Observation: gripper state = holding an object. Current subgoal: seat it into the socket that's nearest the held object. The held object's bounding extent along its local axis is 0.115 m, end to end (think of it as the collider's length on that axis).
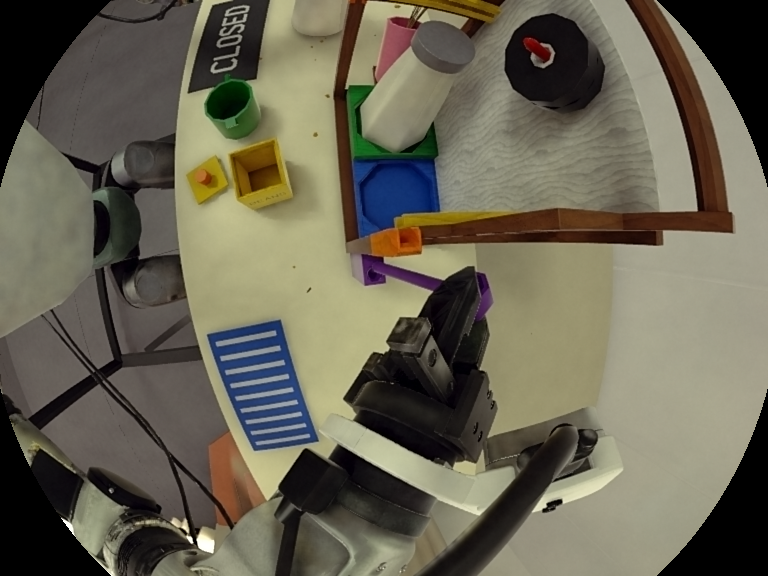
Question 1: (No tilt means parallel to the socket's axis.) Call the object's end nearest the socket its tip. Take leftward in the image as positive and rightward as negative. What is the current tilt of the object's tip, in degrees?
21°

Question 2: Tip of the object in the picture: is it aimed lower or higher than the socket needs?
higher

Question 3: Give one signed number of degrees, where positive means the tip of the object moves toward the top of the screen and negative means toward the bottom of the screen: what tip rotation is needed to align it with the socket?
-7

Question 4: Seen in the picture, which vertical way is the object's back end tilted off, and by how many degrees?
Down, 7°

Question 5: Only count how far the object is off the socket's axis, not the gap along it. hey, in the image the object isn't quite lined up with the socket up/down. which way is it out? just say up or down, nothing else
up

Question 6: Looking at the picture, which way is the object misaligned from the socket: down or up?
Up
